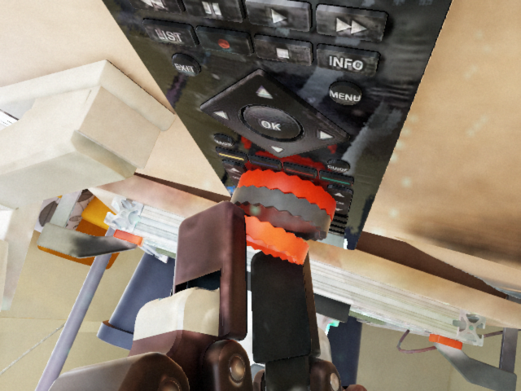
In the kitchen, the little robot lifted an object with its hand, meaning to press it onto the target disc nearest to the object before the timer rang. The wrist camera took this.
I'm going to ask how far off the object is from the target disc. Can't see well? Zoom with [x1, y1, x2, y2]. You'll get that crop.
[160, 141, 410, 391]
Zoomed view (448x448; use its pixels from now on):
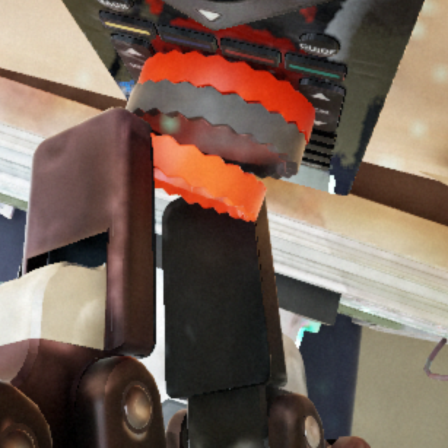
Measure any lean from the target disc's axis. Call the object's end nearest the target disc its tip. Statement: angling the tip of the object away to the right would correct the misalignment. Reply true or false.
false
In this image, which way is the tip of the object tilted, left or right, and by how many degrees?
Right, 4 degrees
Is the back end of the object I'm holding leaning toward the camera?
No.
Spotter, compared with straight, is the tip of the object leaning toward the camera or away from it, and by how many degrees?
Toward the camera, 4°
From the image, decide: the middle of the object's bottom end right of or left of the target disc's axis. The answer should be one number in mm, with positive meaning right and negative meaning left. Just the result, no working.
-4
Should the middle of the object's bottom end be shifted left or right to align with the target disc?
Right
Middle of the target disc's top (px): (208, 148)
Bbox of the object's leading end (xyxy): [97, 117, 267, 189]
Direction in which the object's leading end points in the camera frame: [0.37, -0.91, 0.21]
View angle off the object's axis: 82 degrees
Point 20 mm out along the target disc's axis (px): (174, 256)
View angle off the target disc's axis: 77 degrees
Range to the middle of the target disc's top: 12.3 cm
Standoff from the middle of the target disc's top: 2 mm
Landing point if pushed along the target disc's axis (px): (185, 142)
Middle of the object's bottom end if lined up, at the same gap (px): (204, 160)
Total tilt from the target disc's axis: 6 degrees
